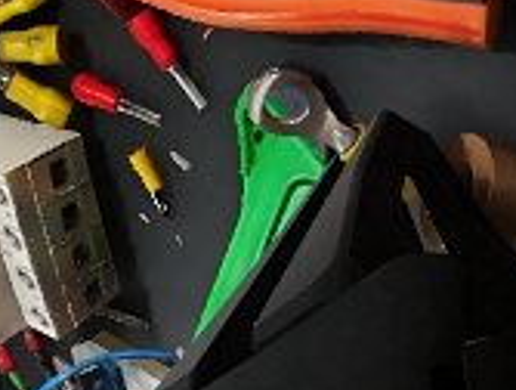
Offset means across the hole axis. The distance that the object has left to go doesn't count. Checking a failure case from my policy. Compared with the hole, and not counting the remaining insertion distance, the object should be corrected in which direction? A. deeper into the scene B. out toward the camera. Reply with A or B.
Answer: B
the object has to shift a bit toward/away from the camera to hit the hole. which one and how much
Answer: toward, 3 mm
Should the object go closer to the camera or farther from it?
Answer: Closer
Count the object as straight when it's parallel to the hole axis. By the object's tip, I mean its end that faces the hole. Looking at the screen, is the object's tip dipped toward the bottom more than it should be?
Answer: Yes
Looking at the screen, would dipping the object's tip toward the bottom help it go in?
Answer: No
